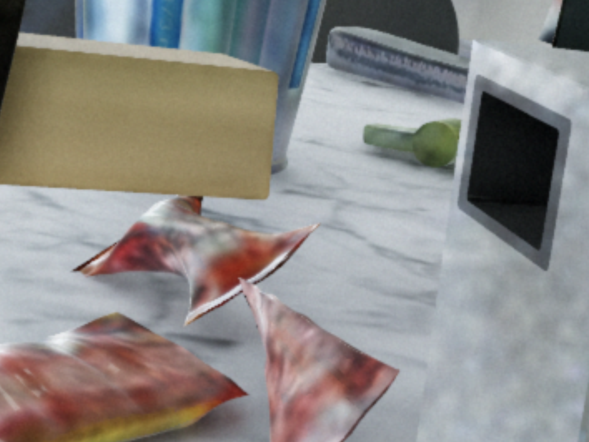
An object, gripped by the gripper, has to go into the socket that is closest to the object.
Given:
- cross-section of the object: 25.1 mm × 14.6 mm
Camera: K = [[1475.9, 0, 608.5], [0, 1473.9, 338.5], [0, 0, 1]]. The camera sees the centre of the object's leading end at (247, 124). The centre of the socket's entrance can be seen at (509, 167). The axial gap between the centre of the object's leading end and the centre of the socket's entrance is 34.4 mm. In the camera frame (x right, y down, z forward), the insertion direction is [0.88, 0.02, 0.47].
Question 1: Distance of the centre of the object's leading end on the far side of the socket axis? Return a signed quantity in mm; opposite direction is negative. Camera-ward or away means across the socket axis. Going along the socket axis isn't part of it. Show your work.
Leading end at (247, 124), socket at (509, 167)
Gap along the axis ≈ 34.4 mm
Pushed straight in, it lands at (509, 146)
Its miss has a component of 1.4 px farther from the camera
Scale that way ≈ 3.08 px/mm
Offset = 1.4 / 3.08 = 0.5 mm
=> 0.5

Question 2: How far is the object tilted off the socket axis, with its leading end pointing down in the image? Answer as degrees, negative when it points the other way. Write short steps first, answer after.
Leading end at (247, 124)
20 mm back along its center line: (72, 109)
If it were straight, that would be at (71, 109)
The difference has a component of 0.2 px down in the image
At about 8.87 px/mm, that's 0.2 / 8.87 = 0.0 mm
Its back end leans asin(0.0 / 20) = 0° that way
=> 0

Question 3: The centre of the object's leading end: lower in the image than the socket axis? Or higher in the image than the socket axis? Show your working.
Leading end at (247, 124), socket at (509, 167)
Gap along the axis ≈ 34.4 mm
Pushed straight in, it lands at (509, 146)
Its miss has a component of 21.2 px up in the image
Scale that way ≈ 7.69 px/mm
Offset = 21.2 / 7.69 = 2.8 mm
=> higher

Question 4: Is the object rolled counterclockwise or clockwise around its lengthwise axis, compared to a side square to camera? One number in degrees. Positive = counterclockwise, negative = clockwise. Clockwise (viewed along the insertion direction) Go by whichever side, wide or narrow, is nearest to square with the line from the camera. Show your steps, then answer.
Across its leading end, its midline runs from (242, 184) to (252, 62)
Square to the camera, that would run from (244, 184) to (250, 62)
So it's rolled about 6° clockwise
=> -6

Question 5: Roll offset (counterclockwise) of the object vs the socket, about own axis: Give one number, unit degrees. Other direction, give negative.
5

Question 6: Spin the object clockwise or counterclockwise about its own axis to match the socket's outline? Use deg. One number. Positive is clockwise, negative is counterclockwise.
5

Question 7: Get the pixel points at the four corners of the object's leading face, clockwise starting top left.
(227, 54), (280, 72), (270, 201), (218, 168)

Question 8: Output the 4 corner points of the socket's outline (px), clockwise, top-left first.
(482, 90), (559, 130), (540, 251), (466, 200)

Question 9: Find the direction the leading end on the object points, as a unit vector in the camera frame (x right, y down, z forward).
[0.88, 0.01, 0.48]

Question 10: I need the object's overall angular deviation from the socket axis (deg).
1°
